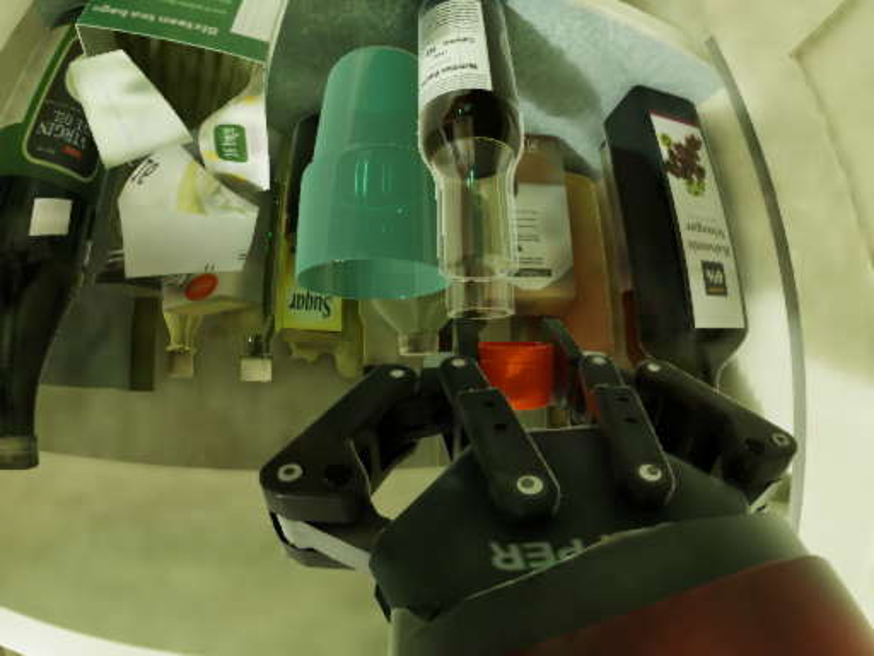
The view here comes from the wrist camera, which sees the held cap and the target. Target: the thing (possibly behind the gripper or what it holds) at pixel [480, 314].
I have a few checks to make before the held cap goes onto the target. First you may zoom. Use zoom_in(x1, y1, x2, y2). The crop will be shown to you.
zoom_in(390, 250, 620, 480)
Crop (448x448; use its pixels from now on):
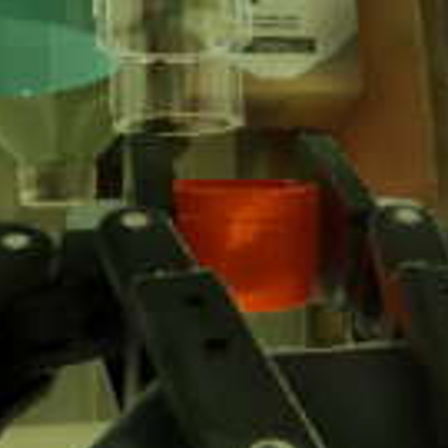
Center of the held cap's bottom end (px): (238, 184)
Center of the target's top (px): (177, 125)
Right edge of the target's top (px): (244, 122)
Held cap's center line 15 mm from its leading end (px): (237, 259)
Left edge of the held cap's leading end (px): (158, 183)
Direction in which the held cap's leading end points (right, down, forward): [0.00, -1.00, -0.04]
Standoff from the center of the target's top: 11.7 mm
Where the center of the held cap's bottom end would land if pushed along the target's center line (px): (235, 125)
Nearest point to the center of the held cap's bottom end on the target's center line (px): (179, 184)
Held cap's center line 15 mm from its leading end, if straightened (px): (240, 260)
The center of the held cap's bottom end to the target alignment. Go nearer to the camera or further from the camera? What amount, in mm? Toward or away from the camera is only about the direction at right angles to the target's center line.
Hard to tell from this view: somewhere between 15.0 mm nearer and 1.0 mm further. I'd look again from closer, or from another side.
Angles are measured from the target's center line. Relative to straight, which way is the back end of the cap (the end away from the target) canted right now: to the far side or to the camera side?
Far side
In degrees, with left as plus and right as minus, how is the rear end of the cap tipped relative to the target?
+3°
